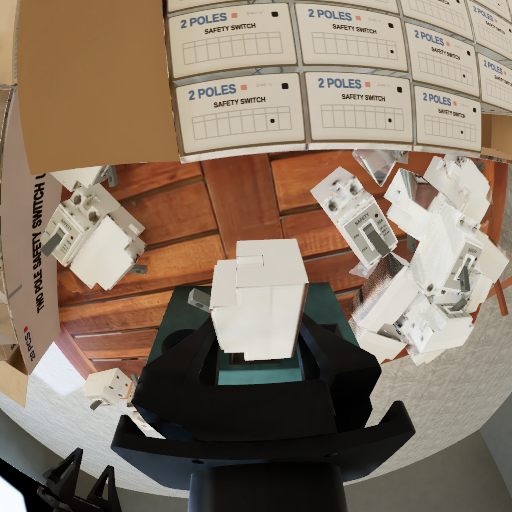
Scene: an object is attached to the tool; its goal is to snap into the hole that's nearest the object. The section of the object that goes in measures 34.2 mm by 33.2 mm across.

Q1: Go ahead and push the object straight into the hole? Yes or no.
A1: No. Tilt the object's rear end 16° away from the camera, pivoting on its leading end. Shift the object 9.7 mm left and 2.4 mm away from the camera. Then slide it straight in.
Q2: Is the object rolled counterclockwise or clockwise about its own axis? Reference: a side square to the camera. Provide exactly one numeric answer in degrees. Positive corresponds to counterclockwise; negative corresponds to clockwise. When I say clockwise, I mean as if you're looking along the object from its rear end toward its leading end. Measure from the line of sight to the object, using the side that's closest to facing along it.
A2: 5
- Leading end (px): (267, 339)
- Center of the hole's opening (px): (254, 344)
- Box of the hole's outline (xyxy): [231, 328, 279, 362]
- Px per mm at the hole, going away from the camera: 0.9
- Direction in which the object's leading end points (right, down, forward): [0.03, 0.74, 0.68]
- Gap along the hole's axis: 8.9 mm
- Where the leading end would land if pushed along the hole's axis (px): (267, 347)
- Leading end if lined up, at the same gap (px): (254, 336)
